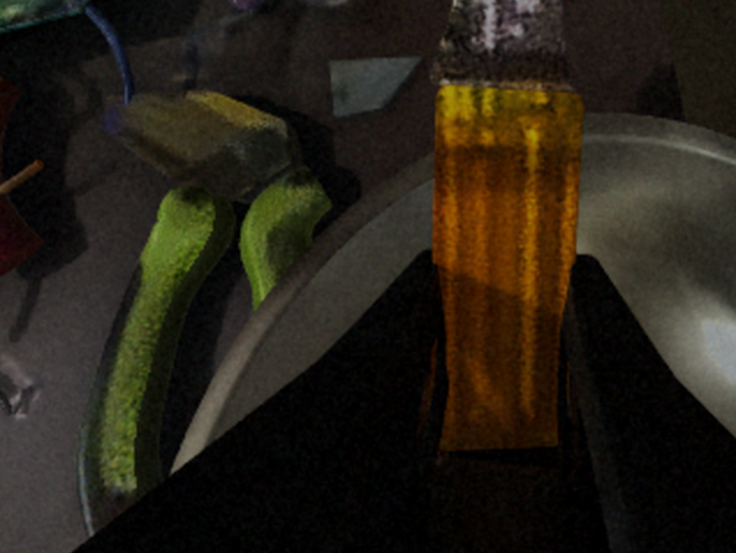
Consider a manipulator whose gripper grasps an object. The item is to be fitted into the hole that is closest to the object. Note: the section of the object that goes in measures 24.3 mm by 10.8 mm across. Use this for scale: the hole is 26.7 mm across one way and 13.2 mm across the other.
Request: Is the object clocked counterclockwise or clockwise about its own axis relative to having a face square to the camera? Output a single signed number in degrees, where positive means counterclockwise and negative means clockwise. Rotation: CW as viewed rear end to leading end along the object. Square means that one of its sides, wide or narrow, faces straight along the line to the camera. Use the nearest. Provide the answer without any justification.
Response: 4

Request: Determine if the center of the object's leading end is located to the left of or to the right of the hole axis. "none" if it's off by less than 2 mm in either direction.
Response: left

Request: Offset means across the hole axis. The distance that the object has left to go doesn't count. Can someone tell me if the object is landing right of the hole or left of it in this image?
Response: It's landing left of it.

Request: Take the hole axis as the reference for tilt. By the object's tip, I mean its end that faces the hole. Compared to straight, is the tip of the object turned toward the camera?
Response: No

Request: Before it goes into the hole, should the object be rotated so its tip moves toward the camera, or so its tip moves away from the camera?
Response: It should be rotated so its tip moves toward the camera.

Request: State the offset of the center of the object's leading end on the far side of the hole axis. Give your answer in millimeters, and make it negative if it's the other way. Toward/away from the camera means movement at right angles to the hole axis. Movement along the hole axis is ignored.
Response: -5

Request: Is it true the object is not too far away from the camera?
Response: Yes

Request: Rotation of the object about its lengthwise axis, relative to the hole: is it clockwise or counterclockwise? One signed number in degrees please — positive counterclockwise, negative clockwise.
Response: 7

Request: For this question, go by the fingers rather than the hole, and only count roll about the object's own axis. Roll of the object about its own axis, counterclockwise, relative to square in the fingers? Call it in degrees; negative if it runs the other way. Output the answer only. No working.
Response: 4

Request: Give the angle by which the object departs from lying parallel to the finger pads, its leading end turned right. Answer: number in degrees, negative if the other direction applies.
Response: -3

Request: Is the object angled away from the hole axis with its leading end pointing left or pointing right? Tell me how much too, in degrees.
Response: 0°

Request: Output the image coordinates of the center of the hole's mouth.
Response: (515, 436)

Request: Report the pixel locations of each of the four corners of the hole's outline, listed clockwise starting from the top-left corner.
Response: (452, 405), (583, 419), (588, 471), (438, 456)

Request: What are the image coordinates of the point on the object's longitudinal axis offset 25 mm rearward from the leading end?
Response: (503, 298)

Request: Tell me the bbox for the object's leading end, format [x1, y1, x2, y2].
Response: [428, 405, 559, 453]

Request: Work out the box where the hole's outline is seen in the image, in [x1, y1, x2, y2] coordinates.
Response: [438, 405, 588, 471]

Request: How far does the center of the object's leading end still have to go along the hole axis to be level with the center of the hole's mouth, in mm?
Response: 5 mm

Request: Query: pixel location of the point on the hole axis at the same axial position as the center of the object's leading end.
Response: (517, 412)

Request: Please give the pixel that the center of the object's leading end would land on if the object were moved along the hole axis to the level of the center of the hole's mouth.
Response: (492, 453)
